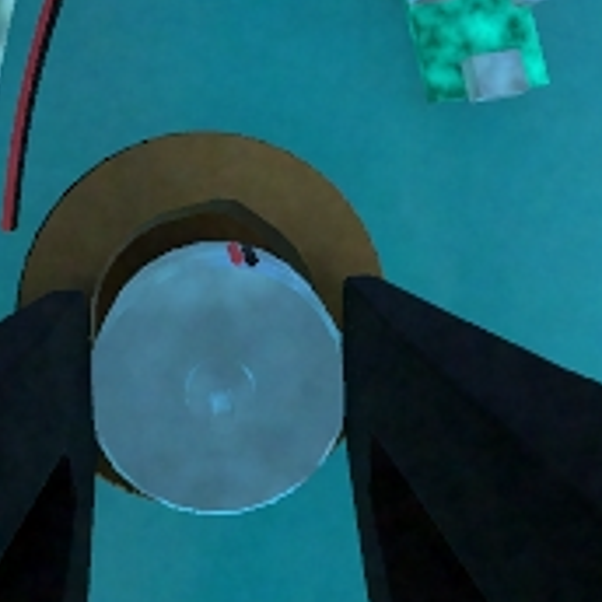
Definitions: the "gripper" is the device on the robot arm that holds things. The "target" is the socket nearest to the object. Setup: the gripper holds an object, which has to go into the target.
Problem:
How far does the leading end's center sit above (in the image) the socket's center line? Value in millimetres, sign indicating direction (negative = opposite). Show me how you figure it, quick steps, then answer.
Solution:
Leading end at (217, 357), socket at (208, 314)
Gap along the axis ≈ 3.4 mm
Pushed straight in, it lands at (214, 355)
Its miss has a component of 41.6 px down in the image
Scale that way ≈ 9.45 px/mm
Offset = 41.6 / 9.45 = 4.4 mm
So: -4.4

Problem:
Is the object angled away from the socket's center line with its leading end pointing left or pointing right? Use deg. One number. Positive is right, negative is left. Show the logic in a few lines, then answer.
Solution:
Leading end at (217, 357)
20 mm back along its center line: (222, 419)
If it were straight, that would be at (240, 366)
The difference has a component of 16.6 px left
At about 12.27 px/mm, that's 16.6 / 12.27 = 1.4 mm
Its back end leans asin(1.4 / 20) = 4° that way, so its leading end points right
So: 4

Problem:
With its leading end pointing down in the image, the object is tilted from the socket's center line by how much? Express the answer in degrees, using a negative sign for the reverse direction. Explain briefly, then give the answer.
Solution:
Leading end at (217, 357)
20 mm back along its center line: (222, 419)
If it were straight, that would be at (240, 366)
The difference has a component of 52.9 px down in the image
At about 12.54 px/mm, that's 52.9 / 12.54 = 4.2 mm
Its back end leans asin(4.2 / 20) = 12° that way, so its leading end points up in the image
So: -12

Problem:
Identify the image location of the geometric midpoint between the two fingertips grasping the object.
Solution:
(217, 344)

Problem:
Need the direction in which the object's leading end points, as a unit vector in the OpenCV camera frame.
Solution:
[-0.08, -0.09, 0.99]

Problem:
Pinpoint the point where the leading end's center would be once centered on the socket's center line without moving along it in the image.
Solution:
(210, 313)
